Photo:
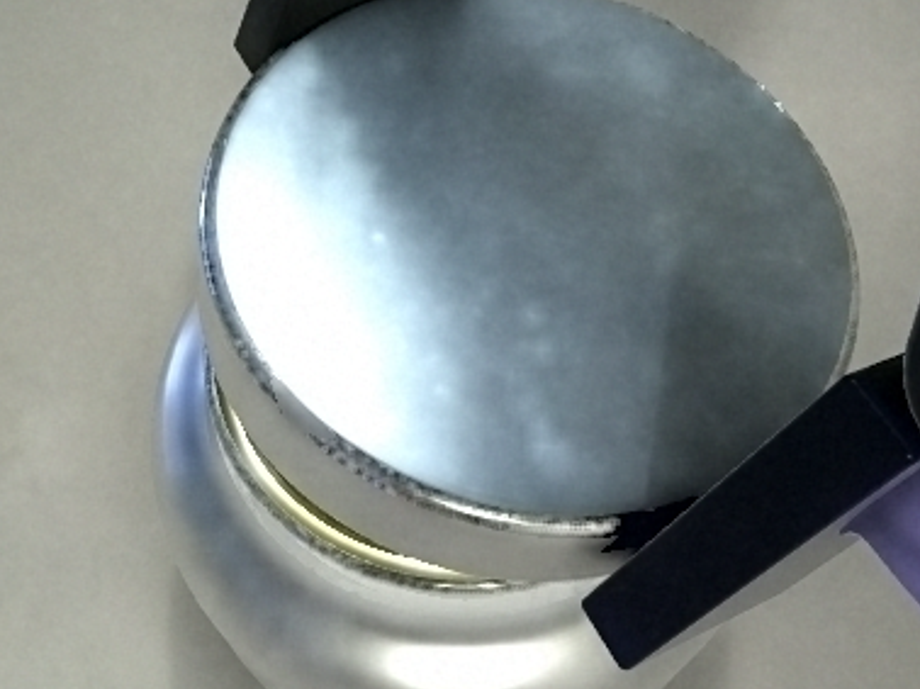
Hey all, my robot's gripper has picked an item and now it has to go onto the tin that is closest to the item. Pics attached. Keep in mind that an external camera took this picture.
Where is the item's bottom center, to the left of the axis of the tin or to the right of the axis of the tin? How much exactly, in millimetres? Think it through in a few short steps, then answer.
Bottom at [501, 287], tin at [455, 336]
Gap along the axis ≈ 12.8 mm
Pushed straight on, it lands at [496, 339]
Its miss has a component of 41.1 px right
Scale that way ≈ 8.9 px/mm
Offset = 41.1 / 8.9 = 4.6 mm
Final answer: 4.6 mm right

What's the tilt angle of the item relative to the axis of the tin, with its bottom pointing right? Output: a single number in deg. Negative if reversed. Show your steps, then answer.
Bottom at [501, 287]
10 mm back along its center line: [523, 234]
If it were straight, that would be at [506, 239]
The difference has a component of 17.1 px right
At about 10.45 px/mm, that's 17.1 / 10.45 = 1.6 mm
Its top leans asin(1.6 / 10) = 9° that way, so its bottom points left
Final answer: -9

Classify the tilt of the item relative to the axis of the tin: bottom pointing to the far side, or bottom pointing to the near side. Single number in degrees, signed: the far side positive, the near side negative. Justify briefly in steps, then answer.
If it were straight, the item would be seen about 28° from end-on
It's seen about 33° from end-on
Its top leans 33 - 28 = 5° to the far side, so its bottom points to the near side
Final answer: -5

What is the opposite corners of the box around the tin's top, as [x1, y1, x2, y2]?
[202, 125, 720, 589]

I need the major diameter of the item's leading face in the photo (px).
621

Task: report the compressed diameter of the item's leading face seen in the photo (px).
515

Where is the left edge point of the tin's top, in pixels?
[202, 318]

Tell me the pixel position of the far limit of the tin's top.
[470, 121]

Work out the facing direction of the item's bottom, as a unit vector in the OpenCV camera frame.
[-0.05, 0.50, 0.87]
